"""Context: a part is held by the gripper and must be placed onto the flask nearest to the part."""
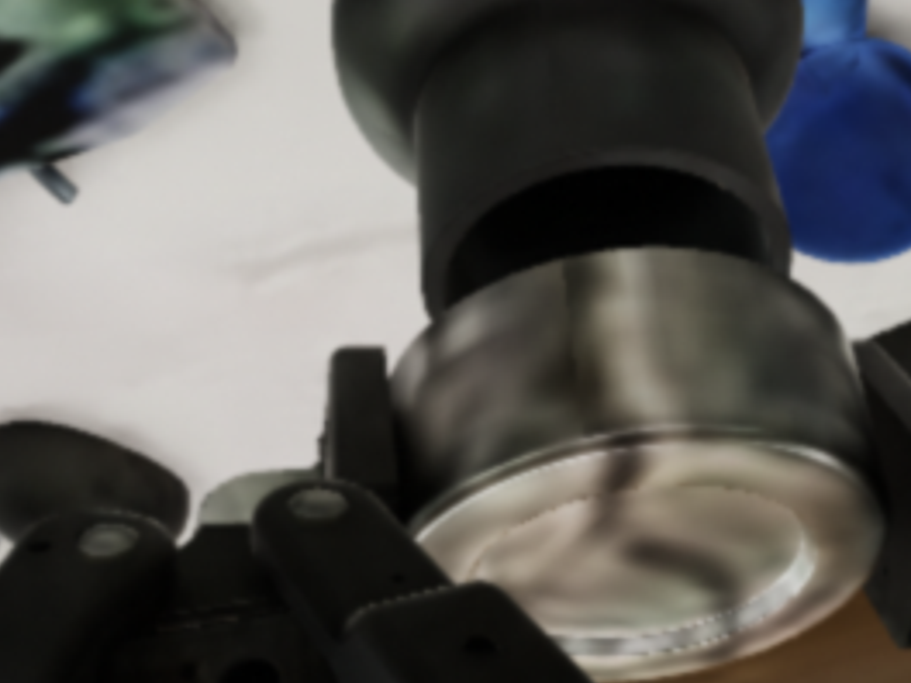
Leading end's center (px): (619, 405)
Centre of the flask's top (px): (609, 283)
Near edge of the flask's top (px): (588, 150)
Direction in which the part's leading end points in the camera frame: [-0.01, -0.78, 0.62]
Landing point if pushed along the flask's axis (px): (599, 273)
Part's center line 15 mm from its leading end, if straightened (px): (634, 515)
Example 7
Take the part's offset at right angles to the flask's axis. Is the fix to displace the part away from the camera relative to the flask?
Yes
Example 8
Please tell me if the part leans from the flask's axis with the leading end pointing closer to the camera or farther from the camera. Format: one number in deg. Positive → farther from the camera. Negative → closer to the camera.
1
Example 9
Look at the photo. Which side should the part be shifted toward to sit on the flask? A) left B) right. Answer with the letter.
B
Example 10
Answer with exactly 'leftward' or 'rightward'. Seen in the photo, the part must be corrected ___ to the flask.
rightward
